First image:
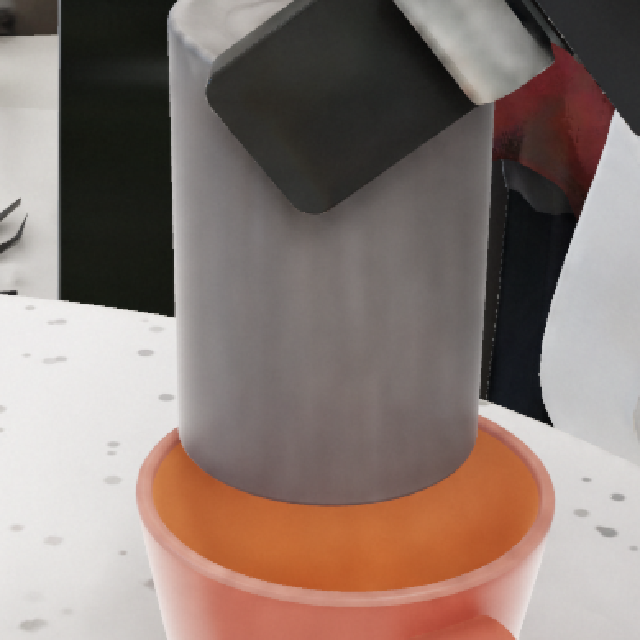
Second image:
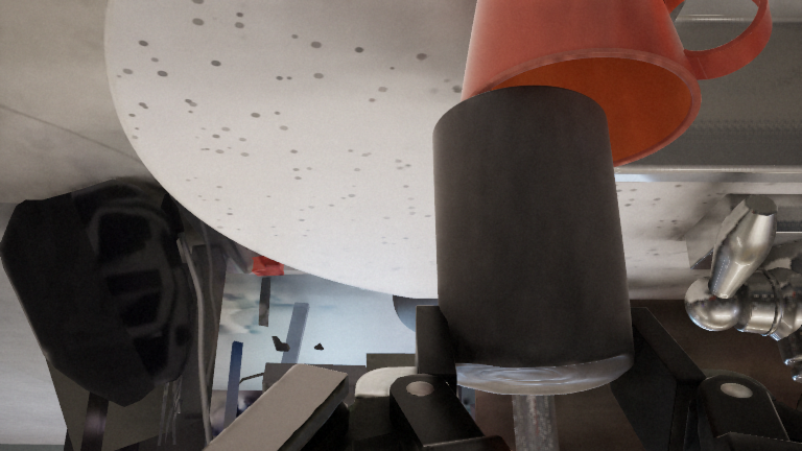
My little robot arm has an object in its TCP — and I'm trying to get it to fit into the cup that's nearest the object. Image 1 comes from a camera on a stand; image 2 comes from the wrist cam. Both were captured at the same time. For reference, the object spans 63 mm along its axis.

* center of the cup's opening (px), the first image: (347, 482)
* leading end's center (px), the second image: (518, 131)
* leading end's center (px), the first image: (328, 430)
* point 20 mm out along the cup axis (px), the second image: (583, 197)
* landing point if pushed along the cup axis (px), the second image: (518, 129)
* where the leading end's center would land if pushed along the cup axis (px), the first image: (328, 433)
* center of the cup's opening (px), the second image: (575, 123)
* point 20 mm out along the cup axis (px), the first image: (352, 354)
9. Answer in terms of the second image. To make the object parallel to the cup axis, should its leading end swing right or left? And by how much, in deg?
1° right
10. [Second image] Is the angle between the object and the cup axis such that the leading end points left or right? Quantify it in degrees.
1° left
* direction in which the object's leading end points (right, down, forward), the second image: [-0.01, -0.93, 0.38]
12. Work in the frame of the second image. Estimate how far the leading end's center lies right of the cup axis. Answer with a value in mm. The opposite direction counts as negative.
-14
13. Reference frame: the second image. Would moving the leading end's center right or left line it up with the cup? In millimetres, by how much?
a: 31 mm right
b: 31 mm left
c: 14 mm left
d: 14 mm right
d
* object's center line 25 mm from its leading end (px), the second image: (525, 223)
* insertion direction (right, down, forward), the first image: [-0.06, 0.86, 0.51]
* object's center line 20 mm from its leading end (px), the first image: (330, 307)
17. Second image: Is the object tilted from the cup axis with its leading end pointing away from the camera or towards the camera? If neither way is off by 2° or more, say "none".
none
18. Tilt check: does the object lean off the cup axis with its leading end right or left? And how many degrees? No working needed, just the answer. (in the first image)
0°
